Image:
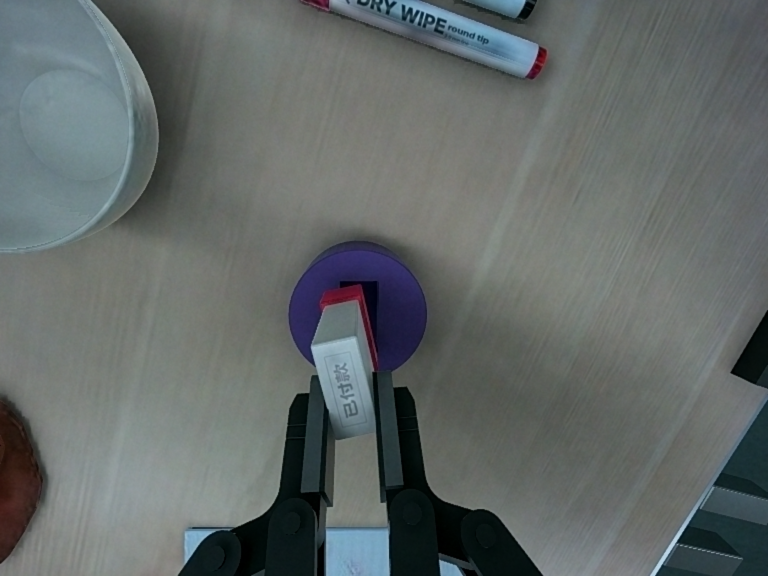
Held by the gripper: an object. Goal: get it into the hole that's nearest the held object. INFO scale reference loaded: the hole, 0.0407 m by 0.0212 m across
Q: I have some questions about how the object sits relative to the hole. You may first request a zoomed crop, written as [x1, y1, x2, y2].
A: [220, 230, 440, 450]
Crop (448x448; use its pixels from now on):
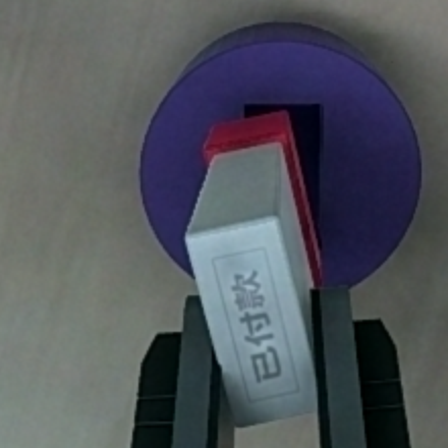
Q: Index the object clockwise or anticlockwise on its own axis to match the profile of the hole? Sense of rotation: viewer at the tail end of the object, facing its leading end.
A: clockwise
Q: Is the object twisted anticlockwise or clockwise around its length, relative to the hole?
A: anticlockwise
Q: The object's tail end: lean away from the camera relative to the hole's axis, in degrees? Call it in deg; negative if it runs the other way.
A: -1
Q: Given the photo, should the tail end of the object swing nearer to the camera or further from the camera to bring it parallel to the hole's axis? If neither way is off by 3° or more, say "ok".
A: ok
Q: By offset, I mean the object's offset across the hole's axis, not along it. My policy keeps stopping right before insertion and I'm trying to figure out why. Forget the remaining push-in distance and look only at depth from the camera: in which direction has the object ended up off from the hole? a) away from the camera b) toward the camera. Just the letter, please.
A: b
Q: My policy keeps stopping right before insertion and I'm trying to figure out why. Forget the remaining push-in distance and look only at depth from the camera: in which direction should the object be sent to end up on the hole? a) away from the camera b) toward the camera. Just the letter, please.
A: a
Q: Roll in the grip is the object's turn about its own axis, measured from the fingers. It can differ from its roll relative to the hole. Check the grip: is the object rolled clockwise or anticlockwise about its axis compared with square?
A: anticlockwise
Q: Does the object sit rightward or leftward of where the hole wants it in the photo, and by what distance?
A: Leftward, 3.9 mm
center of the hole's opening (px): (282, 179)
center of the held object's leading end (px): (267, 191)
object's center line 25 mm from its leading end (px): (264, 229)
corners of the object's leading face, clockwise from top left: (211, 125), (287, 109), (319, 254), (247, 269)
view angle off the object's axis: 19°
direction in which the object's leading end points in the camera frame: [-0.06, -0.22, 0.97]
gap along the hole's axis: 13.9 mm
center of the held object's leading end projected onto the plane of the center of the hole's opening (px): (267, 173)
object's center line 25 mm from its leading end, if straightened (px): (265, 232)
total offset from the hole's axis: 4.3 mm
